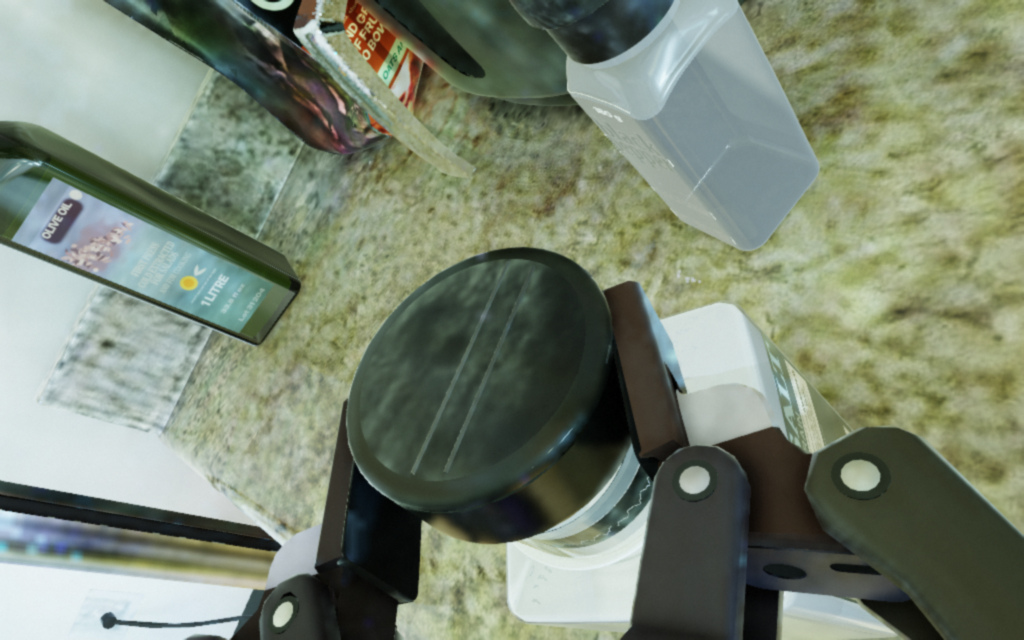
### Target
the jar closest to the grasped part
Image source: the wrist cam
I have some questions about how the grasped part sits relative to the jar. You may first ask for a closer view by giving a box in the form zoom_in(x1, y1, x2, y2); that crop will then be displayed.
zoom_in(320, 180, 780, 640)
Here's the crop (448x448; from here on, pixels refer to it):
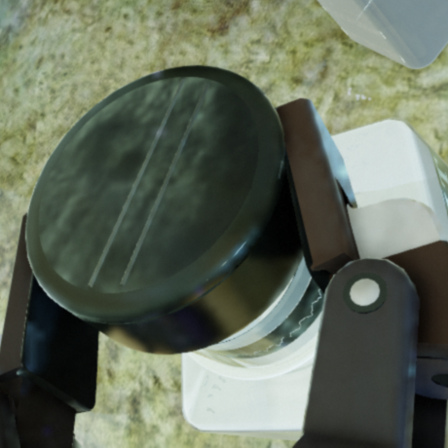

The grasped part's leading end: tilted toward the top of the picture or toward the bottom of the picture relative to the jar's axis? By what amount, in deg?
Down, 14°

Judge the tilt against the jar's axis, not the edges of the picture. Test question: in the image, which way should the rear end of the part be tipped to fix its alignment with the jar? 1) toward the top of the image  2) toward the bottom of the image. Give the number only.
2

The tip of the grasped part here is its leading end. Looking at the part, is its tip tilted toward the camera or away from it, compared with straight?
away
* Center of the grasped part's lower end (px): (188, 223)
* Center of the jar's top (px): (211, 235)
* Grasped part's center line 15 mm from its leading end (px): (153, 186)
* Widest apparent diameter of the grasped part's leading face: 267 px
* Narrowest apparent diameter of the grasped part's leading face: 205 px
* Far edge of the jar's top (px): (141, 202)
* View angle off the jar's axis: 40°
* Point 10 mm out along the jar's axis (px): (183, 221)
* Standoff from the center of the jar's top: 8.5 mm
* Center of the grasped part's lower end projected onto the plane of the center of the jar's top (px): (212, 234)
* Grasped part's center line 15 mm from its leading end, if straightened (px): (140, 201)
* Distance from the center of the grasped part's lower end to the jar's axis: 0.2 mm
